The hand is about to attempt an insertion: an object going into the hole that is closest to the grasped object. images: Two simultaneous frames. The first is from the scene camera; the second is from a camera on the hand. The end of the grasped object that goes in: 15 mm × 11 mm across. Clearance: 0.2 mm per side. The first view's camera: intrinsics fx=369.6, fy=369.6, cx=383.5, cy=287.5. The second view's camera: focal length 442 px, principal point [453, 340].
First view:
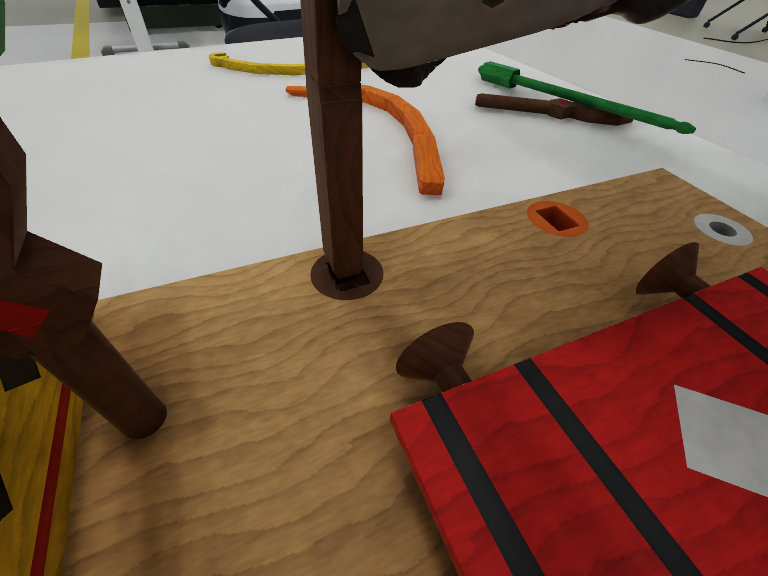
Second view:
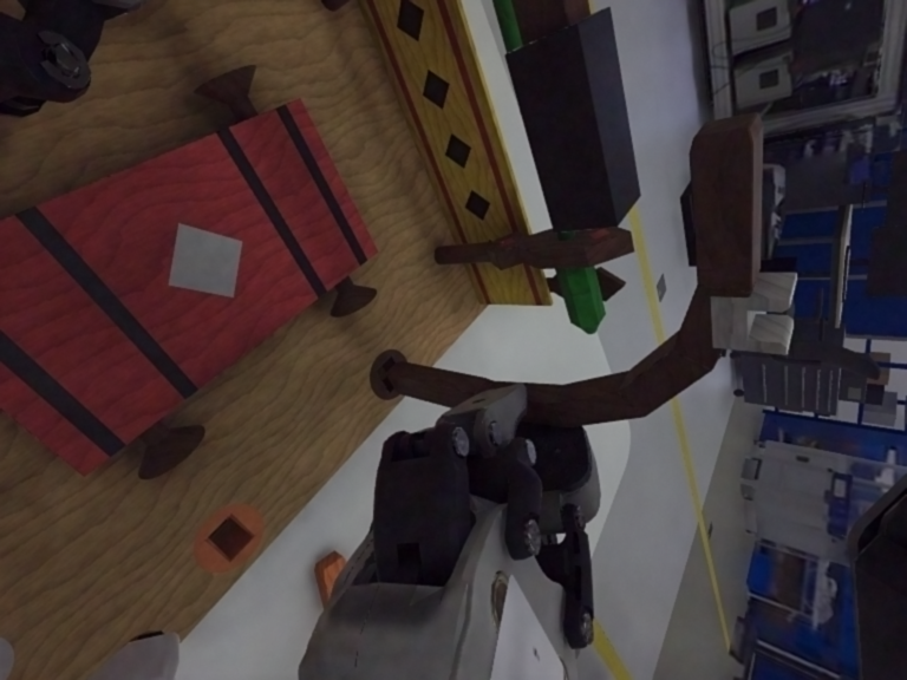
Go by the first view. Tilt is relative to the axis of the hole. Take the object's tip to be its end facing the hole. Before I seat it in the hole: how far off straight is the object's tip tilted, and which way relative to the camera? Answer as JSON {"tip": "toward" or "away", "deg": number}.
{"tip": "toward", "deg": 1.8}

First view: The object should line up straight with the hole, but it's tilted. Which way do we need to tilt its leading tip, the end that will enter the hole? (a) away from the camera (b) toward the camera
a

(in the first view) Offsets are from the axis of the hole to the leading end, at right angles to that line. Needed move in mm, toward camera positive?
1.4 mm

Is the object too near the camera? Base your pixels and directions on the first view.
No

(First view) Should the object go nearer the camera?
Yes

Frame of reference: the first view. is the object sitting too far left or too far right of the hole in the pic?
too far left

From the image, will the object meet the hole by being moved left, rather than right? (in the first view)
No
